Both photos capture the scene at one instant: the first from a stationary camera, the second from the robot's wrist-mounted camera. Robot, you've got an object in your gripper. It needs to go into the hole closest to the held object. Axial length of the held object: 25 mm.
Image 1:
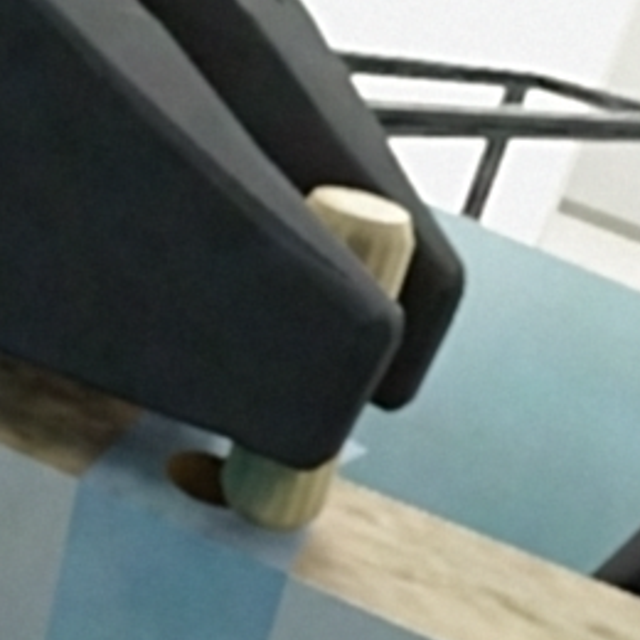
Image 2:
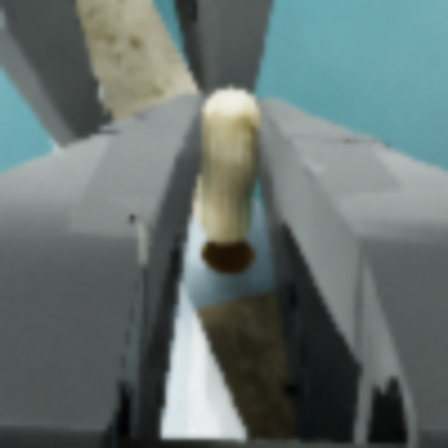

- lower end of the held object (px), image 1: (267, 507)
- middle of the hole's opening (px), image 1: (214, 479)
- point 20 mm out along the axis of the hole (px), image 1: (284, 248)
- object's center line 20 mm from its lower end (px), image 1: (341, 268)
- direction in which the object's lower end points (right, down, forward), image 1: [-0.20, 0.92, 0.33]
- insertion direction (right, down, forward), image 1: [-0.21, 0.92, 0.34]
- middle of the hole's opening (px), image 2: (227, 254)
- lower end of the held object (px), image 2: (225, 228)
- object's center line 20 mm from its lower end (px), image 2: (230, 129)
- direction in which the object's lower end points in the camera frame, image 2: [-0.01, 0.81, 0.59]
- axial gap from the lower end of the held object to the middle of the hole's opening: 0.3 mm
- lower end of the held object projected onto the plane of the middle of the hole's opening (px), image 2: (225, 230)
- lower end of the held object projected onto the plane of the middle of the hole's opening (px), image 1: (266, 511)
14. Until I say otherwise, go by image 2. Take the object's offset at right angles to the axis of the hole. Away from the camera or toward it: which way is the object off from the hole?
away
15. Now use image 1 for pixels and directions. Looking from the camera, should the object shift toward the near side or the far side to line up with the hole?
Far side
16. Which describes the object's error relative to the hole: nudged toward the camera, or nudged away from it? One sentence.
It's nudged toward the camera.
